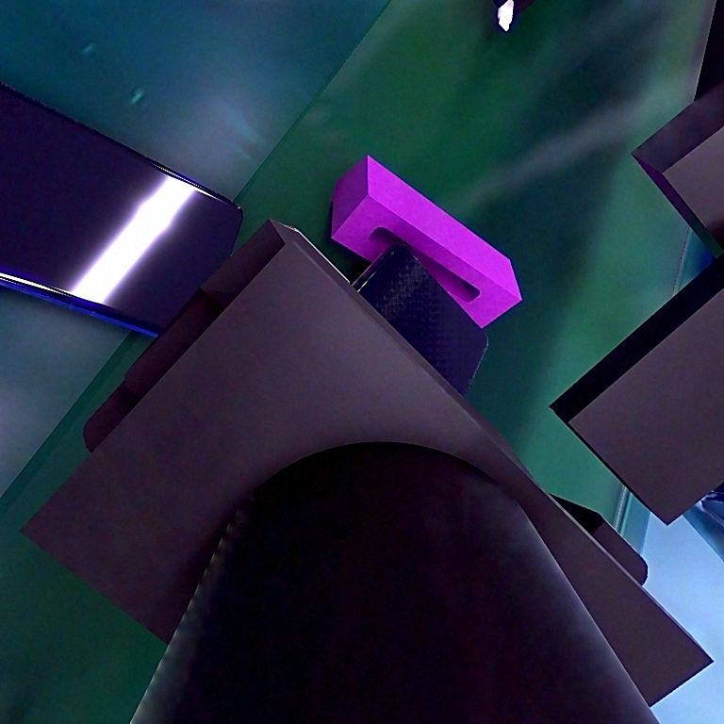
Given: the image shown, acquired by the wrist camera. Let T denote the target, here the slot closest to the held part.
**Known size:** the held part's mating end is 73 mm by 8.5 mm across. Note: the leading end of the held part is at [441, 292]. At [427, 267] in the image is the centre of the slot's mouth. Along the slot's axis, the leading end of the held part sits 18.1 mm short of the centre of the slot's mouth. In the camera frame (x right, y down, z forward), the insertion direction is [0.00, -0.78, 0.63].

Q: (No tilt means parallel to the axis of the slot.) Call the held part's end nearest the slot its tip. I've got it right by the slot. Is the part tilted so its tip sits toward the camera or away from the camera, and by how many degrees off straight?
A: Tip away from the camera, 16°

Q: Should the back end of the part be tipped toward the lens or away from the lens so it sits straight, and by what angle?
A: Away from the lens, 16°

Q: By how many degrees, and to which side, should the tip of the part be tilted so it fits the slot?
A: 23° to the left

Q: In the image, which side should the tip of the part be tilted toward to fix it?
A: Left

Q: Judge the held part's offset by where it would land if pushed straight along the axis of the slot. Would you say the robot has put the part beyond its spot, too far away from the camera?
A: Yes

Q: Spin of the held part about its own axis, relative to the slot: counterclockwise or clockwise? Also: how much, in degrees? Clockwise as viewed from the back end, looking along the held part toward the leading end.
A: 0°

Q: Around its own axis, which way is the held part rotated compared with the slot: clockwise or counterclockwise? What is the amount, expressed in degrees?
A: 0°
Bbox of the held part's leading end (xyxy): [391, 240, 489, 342]
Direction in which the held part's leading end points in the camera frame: [0.44, -0.59, 0.67]
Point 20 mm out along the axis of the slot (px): [431, 292]
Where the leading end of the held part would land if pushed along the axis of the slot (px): [437, 270]
